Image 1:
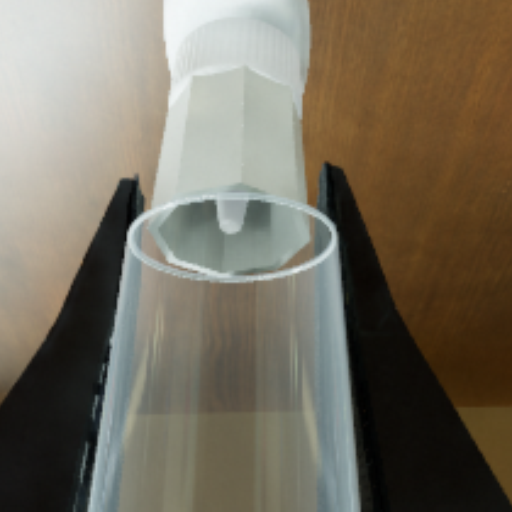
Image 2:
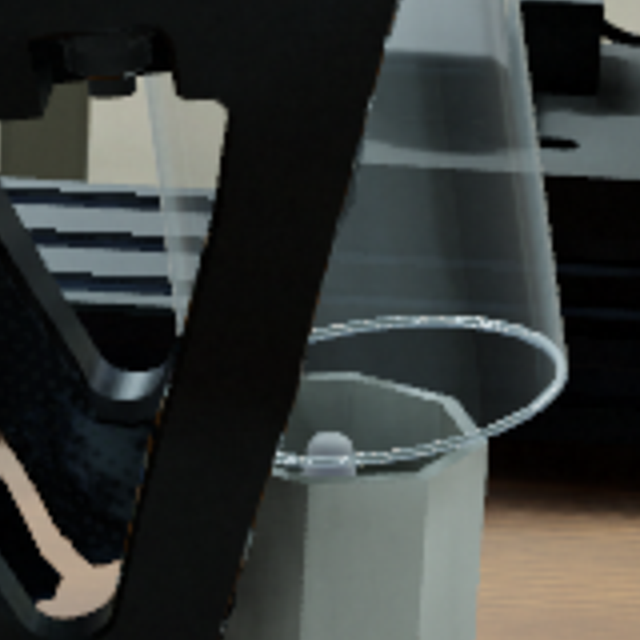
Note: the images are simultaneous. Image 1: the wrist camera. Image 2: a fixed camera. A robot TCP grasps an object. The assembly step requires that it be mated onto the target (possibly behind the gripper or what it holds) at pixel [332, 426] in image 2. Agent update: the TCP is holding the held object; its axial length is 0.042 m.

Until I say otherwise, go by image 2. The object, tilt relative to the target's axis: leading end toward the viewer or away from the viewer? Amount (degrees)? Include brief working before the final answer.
If it were straight, the object would be seen about 69° from end-on
It's seen about 69° from end-on
Its back end leans 69 - 69 = 0°
So: 0 deg
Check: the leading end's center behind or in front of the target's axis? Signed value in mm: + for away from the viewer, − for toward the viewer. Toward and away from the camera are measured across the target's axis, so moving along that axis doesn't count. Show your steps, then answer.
Image 2: leading end at (378, 392), target at (332, 426)
Image 1: leading end at (233, 240), target at (230, 234)
Let g be the gap along the axis, d the offset away from image 2's camera, and s the offset to the right in image 2
s ≈ 3.6 mm
In image 2 it looks 3.0 mm out along the axis: 0.93 g + 0.37 d = 3.0
In image 1 it looks 0.6 mm across the axis (right is positive): -1.0 d - 0.02 s = 0.6
Solving: g = 3.5 mm, d = -0.7 mm
So: -0.7
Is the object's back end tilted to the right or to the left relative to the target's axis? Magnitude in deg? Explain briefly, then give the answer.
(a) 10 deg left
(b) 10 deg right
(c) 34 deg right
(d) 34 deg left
Leading end at (378, 392)
10 mm back along its center line: (363, 277)
If it were straight, that would be at (385, 276)
The difference has a component of 22.4 px to the left
At about 12.4 px/mm, that's 22.4 / 12.4 = 1.8 mm
Its back end leans asin(1.8 / 10) = 10° that way, so its leading end points to the right
So: a
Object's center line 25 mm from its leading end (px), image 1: (228, 443)
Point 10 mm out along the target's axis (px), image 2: (338, 312)
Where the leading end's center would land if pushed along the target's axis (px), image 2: (376, 432)
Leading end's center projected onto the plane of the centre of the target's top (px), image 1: (234, 220)
